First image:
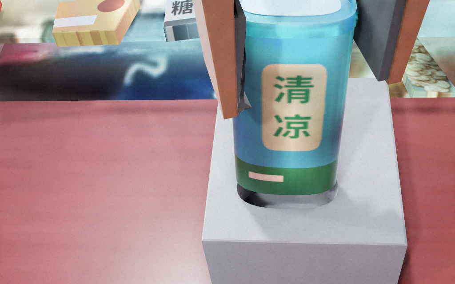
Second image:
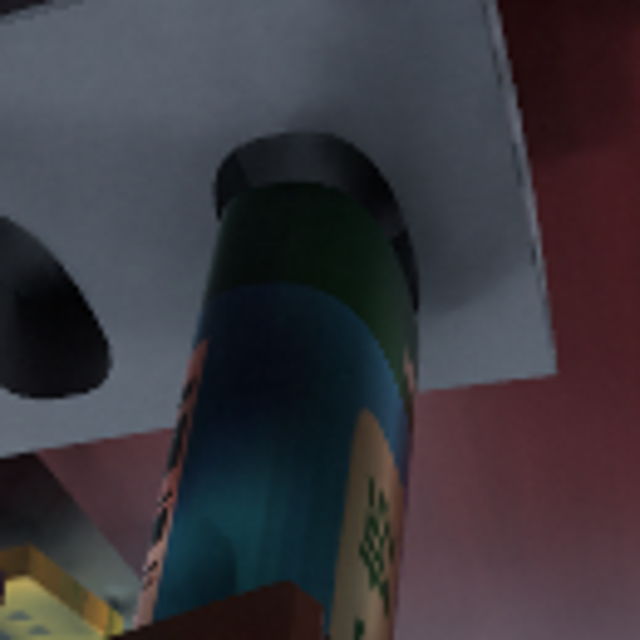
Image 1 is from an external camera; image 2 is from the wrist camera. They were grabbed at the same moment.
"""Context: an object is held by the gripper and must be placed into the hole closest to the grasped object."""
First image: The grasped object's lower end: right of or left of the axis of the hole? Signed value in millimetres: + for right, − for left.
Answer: -0.4

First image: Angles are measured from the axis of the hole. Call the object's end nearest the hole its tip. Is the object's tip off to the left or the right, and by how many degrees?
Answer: The left, 2°

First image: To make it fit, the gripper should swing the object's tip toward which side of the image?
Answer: Right

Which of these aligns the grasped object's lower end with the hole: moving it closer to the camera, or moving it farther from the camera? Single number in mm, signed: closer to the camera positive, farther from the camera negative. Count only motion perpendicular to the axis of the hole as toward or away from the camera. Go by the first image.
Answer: -0.1

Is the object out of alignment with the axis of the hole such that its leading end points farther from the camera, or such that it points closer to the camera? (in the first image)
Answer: closer

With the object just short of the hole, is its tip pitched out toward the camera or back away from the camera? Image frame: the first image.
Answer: Out toward the camera

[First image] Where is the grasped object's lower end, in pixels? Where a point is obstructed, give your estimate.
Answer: [285, 174]

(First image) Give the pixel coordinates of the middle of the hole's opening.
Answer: [287, 185]

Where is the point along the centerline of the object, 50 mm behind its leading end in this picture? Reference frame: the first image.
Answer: [288, 74]

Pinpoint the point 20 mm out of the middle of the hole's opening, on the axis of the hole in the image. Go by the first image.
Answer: [286, 154]

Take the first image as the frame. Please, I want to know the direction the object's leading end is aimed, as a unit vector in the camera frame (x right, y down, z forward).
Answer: [0.05, 0.70, 0.71]

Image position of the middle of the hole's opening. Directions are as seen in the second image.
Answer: [321, 251]

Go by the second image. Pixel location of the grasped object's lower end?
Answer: [323, 299]

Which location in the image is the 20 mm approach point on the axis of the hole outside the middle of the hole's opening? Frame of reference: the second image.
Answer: [320, 378]

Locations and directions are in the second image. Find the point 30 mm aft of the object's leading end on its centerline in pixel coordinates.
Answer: [292, 509]

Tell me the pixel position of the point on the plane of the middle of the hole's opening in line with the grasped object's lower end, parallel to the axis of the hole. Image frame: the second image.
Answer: [323, 252]

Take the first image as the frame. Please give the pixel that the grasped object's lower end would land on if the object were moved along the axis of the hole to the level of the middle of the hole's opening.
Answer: [286, 185]
